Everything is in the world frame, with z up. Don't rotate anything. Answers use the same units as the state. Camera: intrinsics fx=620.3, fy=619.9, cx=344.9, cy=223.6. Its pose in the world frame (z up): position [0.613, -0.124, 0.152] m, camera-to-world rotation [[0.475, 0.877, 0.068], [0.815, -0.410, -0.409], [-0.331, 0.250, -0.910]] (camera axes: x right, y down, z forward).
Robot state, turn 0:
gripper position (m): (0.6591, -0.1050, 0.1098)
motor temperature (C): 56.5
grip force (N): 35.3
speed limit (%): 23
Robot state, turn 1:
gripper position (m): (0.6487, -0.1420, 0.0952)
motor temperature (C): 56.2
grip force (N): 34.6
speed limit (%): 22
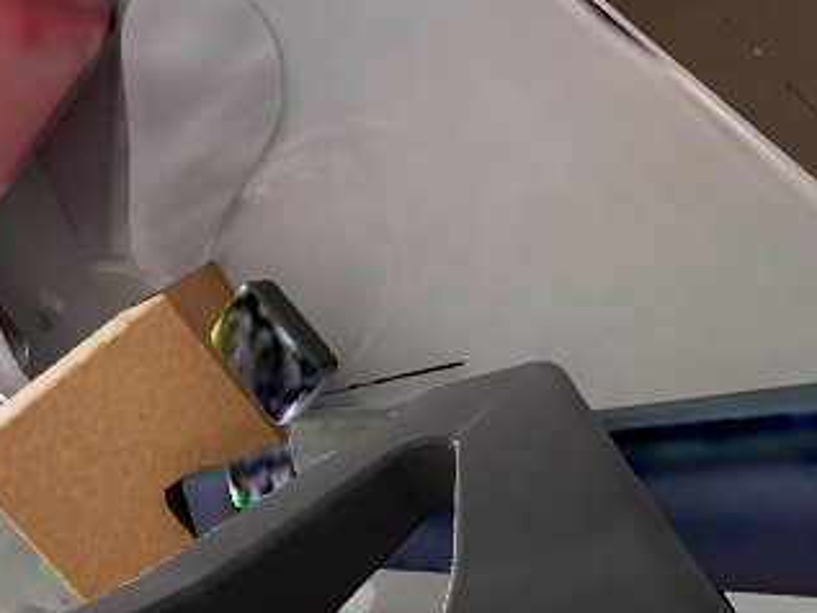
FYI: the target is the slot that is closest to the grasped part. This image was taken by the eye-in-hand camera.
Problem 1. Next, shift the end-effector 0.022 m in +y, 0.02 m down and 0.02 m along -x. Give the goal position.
(0.6287, -0.1200, 0.0752)
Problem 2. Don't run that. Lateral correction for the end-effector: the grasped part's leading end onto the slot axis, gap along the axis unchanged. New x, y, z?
(0.6494, -0.1421, 0.0953)
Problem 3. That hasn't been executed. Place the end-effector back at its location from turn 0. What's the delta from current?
(0.0104, 0.0370, 0.0146)
